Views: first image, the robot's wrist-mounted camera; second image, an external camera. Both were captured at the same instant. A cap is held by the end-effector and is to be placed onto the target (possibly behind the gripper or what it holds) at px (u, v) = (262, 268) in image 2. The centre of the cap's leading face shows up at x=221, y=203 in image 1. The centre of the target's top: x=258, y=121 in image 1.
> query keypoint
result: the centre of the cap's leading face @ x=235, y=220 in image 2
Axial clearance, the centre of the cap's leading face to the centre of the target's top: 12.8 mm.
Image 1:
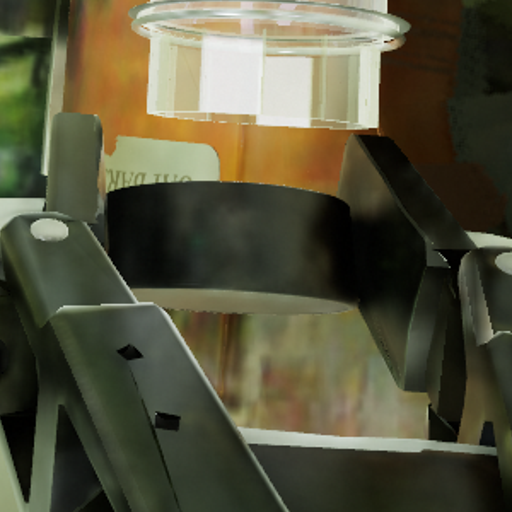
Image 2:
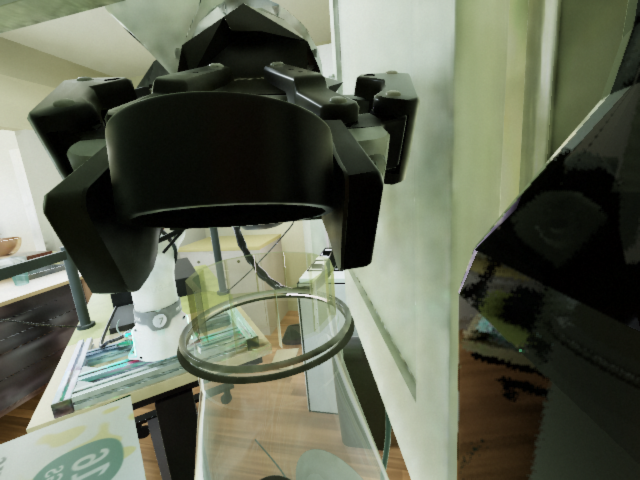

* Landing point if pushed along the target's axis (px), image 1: x=226, y=121
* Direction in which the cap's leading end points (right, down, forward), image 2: [0.07, 1.00, -0.01]
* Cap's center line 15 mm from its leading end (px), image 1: x=223, y=301
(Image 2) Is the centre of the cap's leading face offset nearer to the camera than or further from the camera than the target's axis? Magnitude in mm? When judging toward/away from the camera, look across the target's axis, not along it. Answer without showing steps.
Nearer, 9.0 mm
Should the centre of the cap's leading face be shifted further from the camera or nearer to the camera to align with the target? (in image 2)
Further
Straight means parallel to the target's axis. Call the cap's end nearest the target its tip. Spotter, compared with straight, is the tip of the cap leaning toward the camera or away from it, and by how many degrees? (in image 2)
Toward the camera, 12°
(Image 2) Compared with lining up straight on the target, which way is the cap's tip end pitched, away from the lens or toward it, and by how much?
Toward the lens, 12°
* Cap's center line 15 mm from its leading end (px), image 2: x=230, y=142
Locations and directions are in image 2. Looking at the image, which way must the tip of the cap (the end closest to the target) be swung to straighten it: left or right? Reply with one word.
right
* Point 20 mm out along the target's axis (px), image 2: x=251, y=180
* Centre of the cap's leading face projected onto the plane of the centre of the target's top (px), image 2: x=244, y=282
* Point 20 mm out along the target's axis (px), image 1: x=251, y=257
